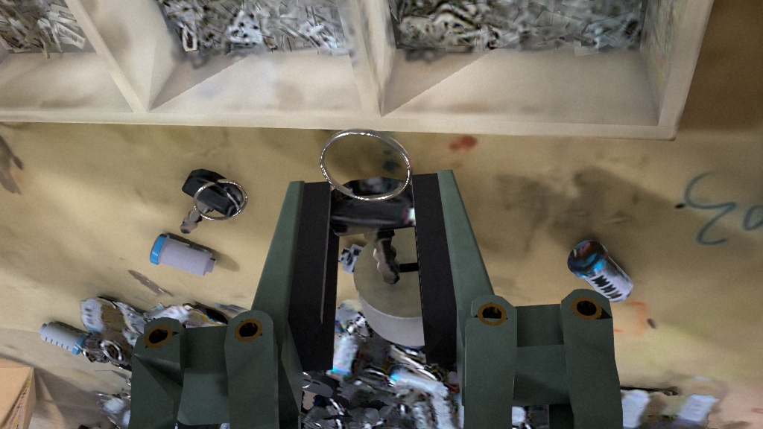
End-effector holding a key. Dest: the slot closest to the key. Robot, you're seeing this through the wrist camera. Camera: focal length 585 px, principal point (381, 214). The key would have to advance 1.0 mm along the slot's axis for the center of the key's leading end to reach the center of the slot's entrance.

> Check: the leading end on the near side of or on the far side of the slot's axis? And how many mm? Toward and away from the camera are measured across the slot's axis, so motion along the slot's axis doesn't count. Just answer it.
Near side, 5.4 mm

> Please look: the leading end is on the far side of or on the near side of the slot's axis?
Near side

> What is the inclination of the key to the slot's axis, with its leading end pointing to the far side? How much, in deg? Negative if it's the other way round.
6

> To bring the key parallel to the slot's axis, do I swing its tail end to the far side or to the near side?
Far side

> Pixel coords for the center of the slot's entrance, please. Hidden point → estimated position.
(411, 267)

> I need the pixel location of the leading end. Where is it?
(392, 281)

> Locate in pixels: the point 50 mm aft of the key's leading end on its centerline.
(369, 195)

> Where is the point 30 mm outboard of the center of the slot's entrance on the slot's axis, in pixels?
(401, 211)

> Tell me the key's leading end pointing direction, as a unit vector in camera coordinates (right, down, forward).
[0.15, 0.58, 0.80]

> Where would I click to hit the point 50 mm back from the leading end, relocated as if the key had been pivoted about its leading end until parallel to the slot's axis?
(369, 182)

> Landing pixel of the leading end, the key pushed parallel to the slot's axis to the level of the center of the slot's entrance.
(393, 283)

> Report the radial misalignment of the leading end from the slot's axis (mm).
9.4 mm
